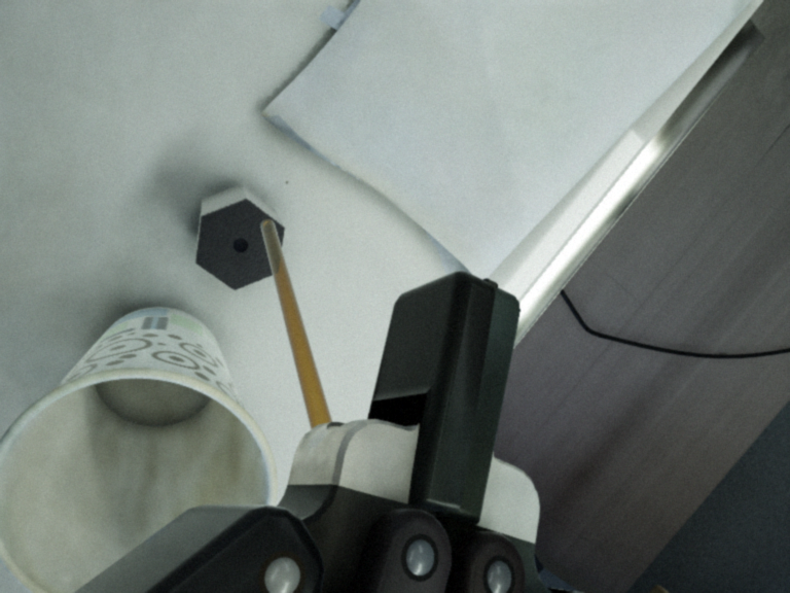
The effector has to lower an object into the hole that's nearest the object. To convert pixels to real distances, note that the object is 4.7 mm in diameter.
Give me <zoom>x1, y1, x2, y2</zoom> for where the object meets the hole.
<zoom>190, 110, 350, 270</zoom>
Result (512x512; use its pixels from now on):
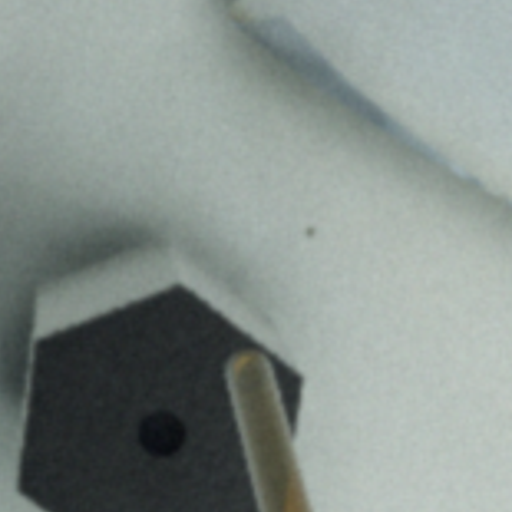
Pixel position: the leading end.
[247, 367]
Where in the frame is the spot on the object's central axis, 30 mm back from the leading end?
[279, 485]
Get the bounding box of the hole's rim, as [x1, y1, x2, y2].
[137, 411, 185, 456]
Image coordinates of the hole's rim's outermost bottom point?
[163, 457]
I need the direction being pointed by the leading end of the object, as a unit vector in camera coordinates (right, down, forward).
[-0.26, -0.46, 0.85]
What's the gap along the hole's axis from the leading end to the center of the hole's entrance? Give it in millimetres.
Can't tell exactly from nearly end-on: roughly 15 to 45 mm. A side view would settle it.
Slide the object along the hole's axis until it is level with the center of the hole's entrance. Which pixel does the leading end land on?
[223, 311]
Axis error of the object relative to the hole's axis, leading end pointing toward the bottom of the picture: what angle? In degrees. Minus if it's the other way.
-12
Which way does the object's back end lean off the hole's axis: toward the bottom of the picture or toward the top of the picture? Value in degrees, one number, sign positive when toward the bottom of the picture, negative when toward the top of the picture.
12
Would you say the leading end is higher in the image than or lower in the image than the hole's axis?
higher
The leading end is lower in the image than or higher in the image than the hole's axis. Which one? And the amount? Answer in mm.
higher, 15.0 mm
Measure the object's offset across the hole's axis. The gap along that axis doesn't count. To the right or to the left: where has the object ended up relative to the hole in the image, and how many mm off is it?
To the right, 8.4 mm
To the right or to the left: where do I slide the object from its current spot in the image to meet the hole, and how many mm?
To the left, 8.4 mm
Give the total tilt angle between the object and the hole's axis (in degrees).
12°
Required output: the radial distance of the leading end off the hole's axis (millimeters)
17.2 mm
